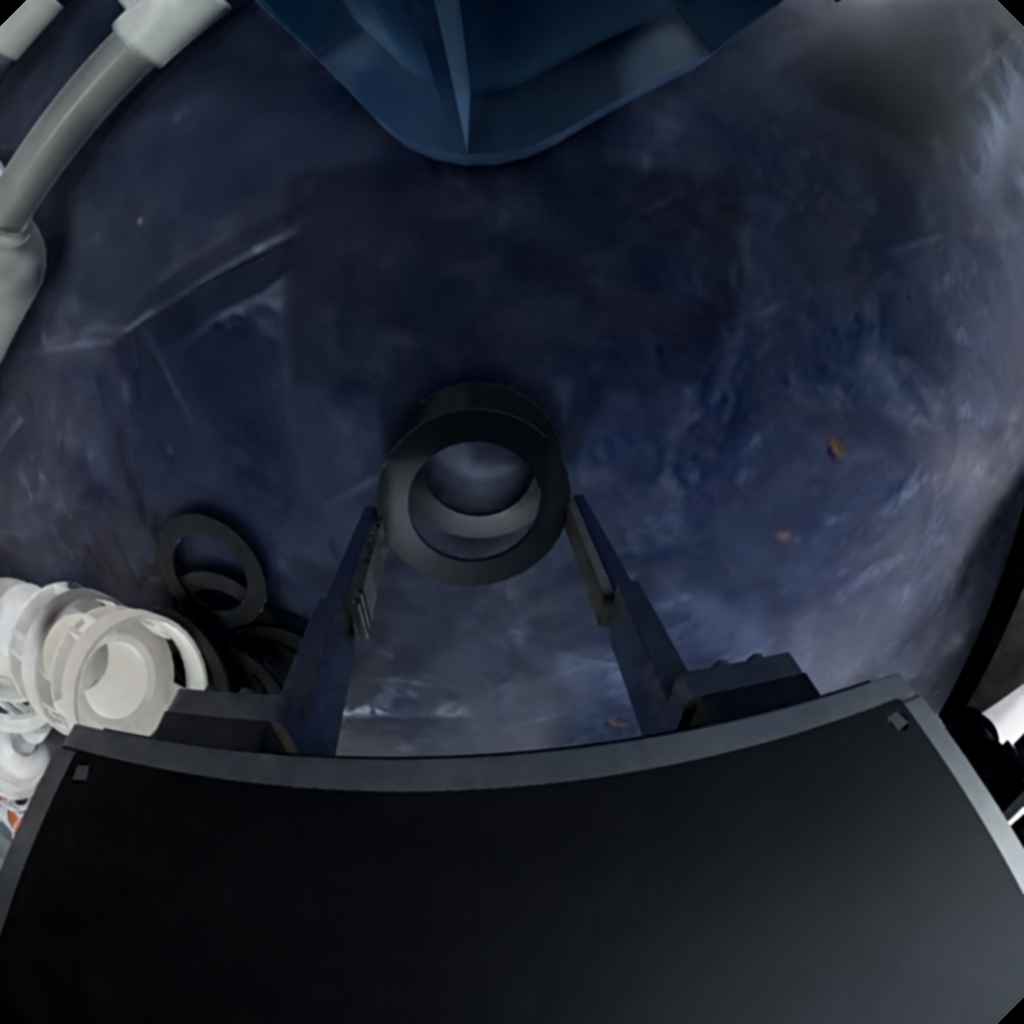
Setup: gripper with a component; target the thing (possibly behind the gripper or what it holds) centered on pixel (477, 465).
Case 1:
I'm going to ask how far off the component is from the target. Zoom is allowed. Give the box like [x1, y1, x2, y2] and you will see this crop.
[230, 200, 600, 570]
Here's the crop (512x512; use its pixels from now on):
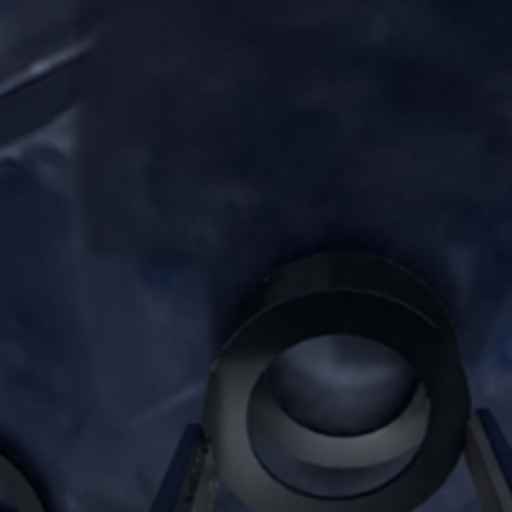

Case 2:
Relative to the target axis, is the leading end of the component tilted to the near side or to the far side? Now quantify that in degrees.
1° to the far side

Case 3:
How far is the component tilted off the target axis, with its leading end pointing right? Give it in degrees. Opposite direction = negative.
-5

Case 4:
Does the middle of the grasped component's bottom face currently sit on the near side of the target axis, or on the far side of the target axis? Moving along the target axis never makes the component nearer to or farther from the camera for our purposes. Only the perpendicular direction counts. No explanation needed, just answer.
far side

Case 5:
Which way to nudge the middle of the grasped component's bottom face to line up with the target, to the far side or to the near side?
near side

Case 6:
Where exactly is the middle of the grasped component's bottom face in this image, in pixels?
(337, 418)

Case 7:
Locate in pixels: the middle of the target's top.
(342, 368)

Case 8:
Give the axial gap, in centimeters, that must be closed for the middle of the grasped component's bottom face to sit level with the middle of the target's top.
2.76 cm

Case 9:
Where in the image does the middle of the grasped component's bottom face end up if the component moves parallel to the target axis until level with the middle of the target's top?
(341, 374)
